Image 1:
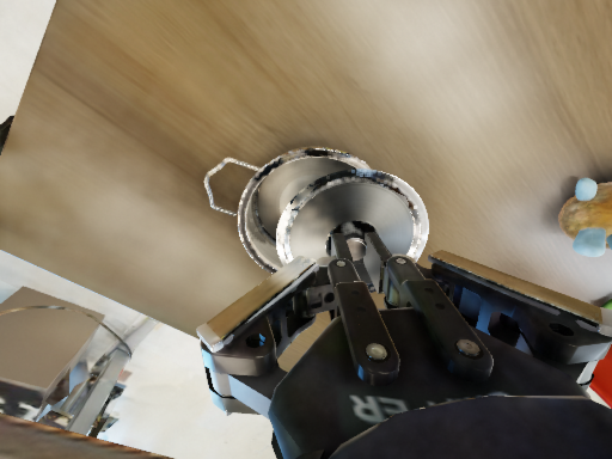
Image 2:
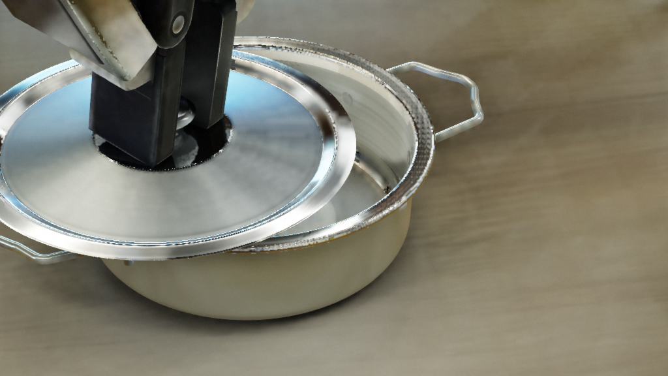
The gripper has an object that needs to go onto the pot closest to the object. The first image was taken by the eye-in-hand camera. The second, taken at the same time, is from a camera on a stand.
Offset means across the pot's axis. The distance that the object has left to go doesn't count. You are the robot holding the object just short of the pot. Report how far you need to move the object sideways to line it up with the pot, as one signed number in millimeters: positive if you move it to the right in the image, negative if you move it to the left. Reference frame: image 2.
+22.2 mm
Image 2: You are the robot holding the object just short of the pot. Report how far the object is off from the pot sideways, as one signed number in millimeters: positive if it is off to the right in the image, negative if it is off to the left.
-22.2 mm
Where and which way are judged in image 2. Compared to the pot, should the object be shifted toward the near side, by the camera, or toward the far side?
Toward the far side, 12.2 mm.
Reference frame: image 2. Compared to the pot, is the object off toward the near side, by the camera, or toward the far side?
Toward the near side, 12.2 mm.
